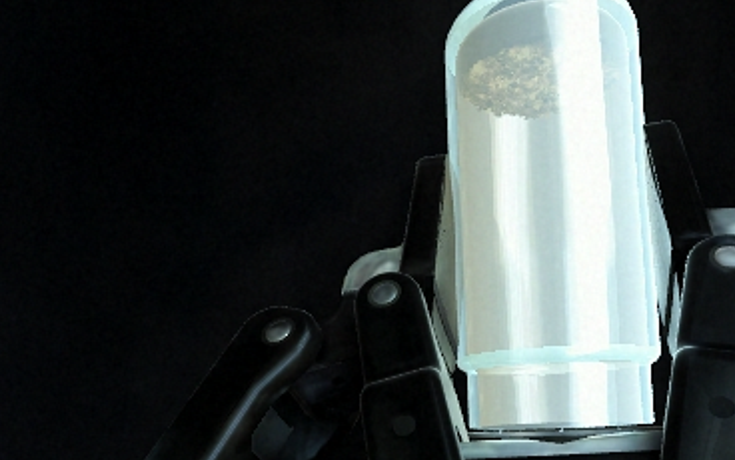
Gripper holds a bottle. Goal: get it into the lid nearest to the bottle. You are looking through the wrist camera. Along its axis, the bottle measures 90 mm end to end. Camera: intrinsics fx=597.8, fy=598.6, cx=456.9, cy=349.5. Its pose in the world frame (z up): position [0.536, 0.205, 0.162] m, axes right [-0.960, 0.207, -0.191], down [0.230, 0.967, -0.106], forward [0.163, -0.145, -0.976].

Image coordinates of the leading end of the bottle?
[559, 425]
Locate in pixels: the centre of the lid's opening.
[568, 430]
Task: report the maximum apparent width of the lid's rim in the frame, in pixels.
198 px
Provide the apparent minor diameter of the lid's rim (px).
5 px
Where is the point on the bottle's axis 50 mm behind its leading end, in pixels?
[546, 196]
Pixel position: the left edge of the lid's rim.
[472, 433]
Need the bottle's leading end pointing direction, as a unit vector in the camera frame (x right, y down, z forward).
[0.04, 0.99, -0.09]
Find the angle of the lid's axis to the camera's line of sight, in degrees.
89°
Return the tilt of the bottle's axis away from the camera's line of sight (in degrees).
88°
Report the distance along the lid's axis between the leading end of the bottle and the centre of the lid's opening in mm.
1.1 mm
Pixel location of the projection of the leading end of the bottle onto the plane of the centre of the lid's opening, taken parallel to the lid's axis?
[559, 430]
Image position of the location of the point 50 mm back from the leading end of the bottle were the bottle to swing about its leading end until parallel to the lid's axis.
[545, 199]
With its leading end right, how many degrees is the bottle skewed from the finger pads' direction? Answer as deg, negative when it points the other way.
-1
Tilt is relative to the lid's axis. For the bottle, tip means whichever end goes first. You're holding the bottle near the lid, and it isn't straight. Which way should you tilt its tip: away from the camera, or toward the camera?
toward
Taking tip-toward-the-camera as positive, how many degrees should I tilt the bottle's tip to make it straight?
2 degrees
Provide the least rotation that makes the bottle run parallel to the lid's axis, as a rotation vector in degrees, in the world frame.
[2, 0, 0]
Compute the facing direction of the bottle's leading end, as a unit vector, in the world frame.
[0.17, 0.98, -0.02]
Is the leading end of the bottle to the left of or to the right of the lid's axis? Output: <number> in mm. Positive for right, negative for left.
-1.9
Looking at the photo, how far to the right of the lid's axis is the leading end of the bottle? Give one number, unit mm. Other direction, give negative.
-1.9
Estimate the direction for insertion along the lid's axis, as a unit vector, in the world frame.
[0.17, 0.99, 0.01]
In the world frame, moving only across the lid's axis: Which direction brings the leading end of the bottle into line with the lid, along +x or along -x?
-x
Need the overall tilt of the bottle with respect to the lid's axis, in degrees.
2°
